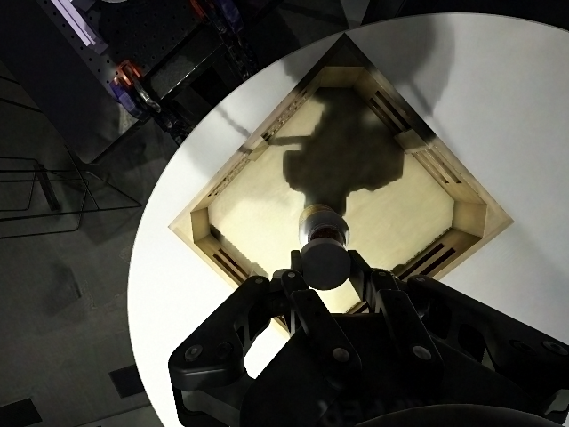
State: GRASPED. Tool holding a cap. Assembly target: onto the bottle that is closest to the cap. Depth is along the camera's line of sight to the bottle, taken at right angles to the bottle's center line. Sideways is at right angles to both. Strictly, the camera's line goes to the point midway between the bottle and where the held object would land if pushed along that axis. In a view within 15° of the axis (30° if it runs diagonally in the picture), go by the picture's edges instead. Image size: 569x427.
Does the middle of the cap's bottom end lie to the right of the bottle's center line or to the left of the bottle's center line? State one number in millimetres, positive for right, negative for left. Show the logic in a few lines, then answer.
Leading end at (322, 260), bottle at (327, 243)
Gap along the axis ≈ 38.3 mm
Pushed straight on, it lands at (318, 246)
Its miss has a component of 9.7 px left
Scale that way ≈ 1.02 px/mm
Offset = 9.7 / 1.02 = 9.5 mm
Answer: -9.5
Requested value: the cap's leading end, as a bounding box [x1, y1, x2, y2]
[297, 237, 347, 283]
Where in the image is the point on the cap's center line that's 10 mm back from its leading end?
(324, 267)
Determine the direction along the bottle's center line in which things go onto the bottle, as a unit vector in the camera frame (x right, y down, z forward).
[0.07, -0.16, 0.99]
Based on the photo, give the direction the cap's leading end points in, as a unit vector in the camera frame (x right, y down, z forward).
[0.00, -0.25, 0.97]
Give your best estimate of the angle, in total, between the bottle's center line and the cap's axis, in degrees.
7
